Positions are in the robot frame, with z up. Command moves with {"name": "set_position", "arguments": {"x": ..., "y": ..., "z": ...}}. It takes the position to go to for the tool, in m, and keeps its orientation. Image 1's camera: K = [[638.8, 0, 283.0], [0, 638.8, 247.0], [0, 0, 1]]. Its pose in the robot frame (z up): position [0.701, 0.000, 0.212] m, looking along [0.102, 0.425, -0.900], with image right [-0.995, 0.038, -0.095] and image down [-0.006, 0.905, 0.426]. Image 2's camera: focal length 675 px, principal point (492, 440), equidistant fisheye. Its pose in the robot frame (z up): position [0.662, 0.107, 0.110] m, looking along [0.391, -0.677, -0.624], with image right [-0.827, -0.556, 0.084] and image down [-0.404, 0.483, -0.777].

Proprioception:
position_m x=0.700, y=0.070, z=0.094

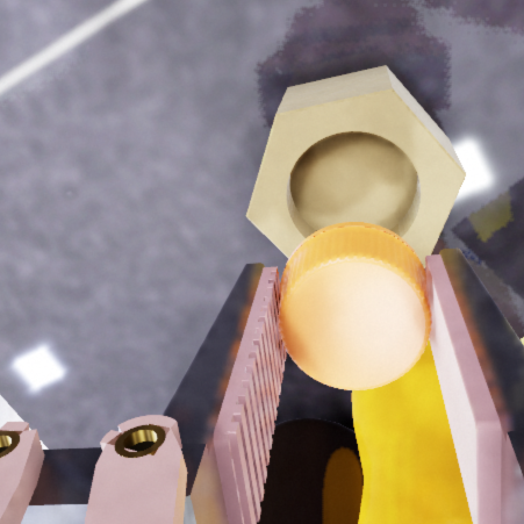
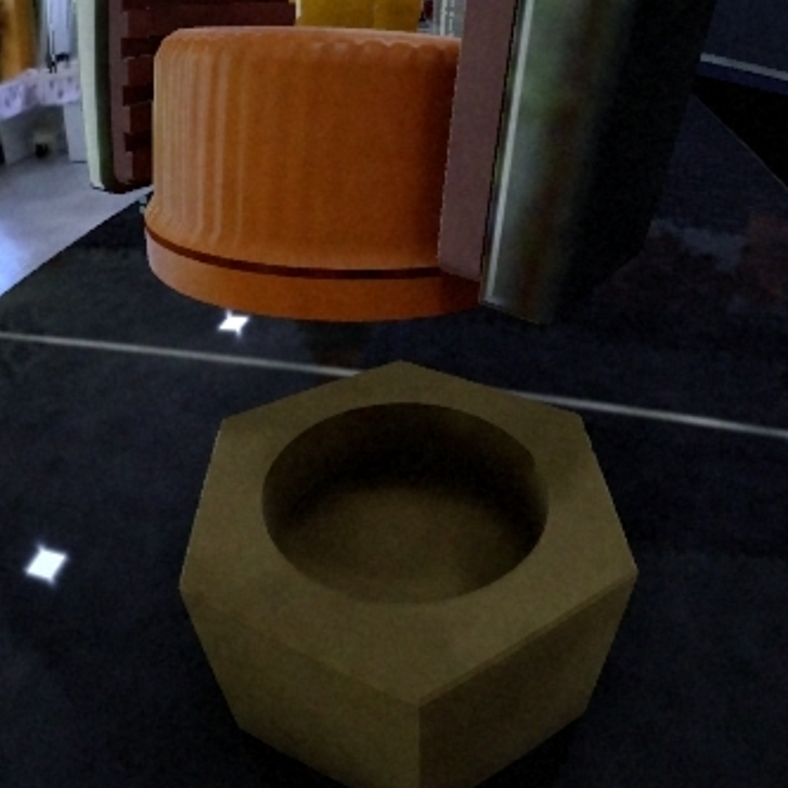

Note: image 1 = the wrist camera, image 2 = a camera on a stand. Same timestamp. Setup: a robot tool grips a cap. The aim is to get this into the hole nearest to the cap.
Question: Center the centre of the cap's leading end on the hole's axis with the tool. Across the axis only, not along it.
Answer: {"name": "set_position", "arguments": {"x": 0.700, "y": 0.061, "z": 0.094}}
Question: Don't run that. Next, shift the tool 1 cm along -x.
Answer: {"name": "set_position", "arguments": {"x": 0.690, "y": 0.070, "z": 0.094}}
